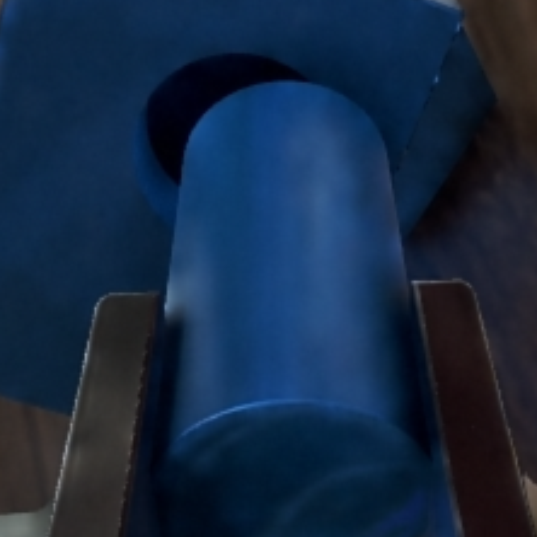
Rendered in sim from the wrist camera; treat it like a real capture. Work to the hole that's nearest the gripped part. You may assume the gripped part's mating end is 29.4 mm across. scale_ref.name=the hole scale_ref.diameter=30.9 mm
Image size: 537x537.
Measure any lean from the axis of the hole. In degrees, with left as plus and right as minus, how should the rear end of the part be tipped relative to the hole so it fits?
+2°
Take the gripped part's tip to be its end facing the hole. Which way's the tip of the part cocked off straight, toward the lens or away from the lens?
Toward
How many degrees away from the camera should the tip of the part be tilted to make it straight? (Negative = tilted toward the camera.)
14°
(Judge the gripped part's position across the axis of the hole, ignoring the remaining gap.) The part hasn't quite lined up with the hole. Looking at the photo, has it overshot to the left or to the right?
It has overshot to the right.
